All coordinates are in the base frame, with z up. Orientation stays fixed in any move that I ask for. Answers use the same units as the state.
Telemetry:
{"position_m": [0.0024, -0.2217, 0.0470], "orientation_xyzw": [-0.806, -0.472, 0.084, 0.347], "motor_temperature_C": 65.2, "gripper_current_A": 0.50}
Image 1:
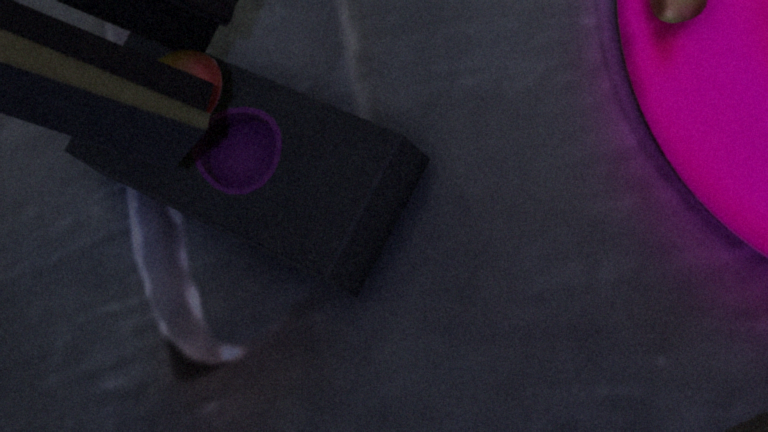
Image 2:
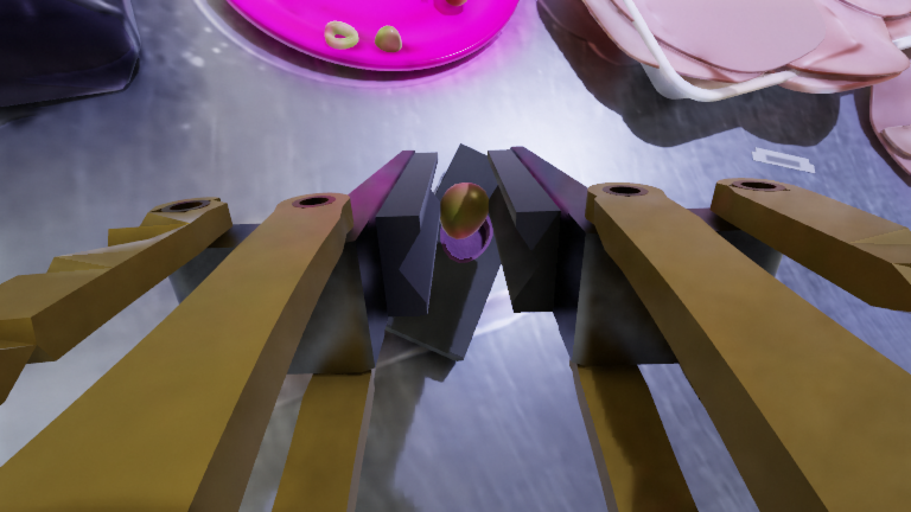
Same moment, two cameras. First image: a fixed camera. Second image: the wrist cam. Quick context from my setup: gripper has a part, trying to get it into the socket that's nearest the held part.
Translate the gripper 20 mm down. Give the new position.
[0.0024, -0.2217, 0.0270]

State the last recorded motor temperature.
65.2 C
